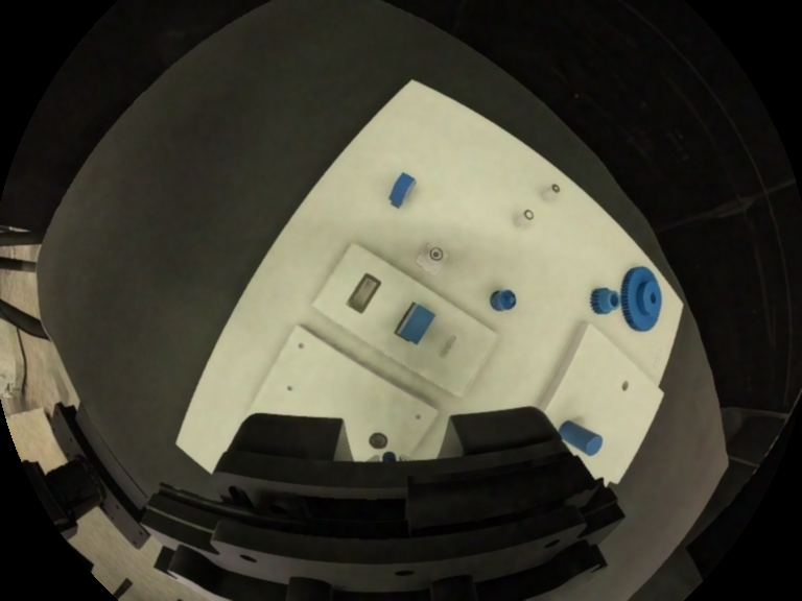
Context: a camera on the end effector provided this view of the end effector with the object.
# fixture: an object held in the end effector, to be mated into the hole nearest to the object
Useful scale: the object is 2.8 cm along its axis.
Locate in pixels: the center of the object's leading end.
(389, 456)
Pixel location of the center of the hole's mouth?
(378, 441)
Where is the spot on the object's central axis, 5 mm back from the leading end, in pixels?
(389, 460)
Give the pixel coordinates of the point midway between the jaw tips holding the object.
(388, 460)
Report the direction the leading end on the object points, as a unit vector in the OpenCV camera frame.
[-0.07, 0.08, 0.99]
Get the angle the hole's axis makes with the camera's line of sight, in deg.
25
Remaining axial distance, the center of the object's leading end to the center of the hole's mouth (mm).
17.7 mm
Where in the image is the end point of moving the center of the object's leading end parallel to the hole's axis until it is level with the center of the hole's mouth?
(387, 445)
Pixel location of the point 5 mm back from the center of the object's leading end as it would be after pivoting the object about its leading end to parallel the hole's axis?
(389, 460)
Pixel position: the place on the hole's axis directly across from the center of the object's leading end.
(378, 452)
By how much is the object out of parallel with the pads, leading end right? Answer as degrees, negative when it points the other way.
0
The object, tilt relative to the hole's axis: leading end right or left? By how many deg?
Can't tell exactly from this view: probably between 5 deg left and 24 deg right. A closer look or another angle would help.
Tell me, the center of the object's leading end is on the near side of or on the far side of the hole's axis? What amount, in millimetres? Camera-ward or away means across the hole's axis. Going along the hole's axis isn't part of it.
3.4 mm to the far side
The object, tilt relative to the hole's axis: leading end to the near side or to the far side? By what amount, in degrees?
Hard to tell from this view: probably between 6 deg to the near side and 26 deg to the far side. I'd look again from closer, or from another side.
